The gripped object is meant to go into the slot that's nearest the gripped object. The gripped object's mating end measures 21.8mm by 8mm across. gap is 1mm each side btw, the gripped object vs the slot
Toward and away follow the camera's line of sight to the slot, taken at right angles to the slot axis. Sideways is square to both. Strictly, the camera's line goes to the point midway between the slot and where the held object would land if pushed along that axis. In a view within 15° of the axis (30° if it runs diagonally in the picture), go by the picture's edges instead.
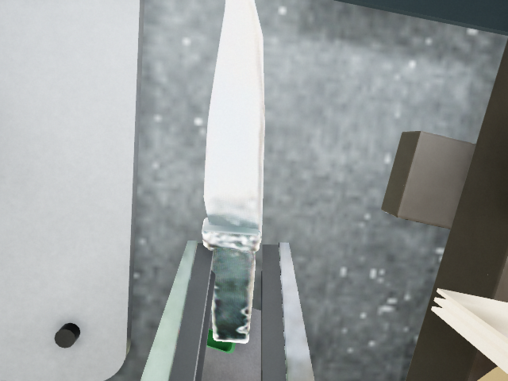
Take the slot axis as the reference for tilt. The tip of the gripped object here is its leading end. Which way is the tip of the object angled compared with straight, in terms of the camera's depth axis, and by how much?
Away from the camera, 6°
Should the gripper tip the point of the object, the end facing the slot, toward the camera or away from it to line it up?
Toward the camera
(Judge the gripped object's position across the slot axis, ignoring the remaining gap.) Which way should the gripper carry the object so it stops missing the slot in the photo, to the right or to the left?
It should carry it to the left.
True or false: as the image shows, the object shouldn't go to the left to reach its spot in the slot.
False
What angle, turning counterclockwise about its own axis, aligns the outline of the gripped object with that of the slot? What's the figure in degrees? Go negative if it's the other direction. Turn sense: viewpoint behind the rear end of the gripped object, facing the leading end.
-6
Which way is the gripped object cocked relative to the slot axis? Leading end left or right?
right
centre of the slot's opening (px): [214, 339]
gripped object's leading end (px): [231, 337]
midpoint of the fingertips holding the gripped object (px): [238, 261]
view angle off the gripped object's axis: 25°
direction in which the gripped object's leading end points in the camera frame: [-0.04, 0.73, 0.68]
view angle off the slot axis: 28°
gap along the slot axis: 12 mm
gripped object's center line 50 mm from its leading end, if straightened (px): [255, 294]
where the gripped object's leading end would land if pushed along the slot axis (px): [226, 346]
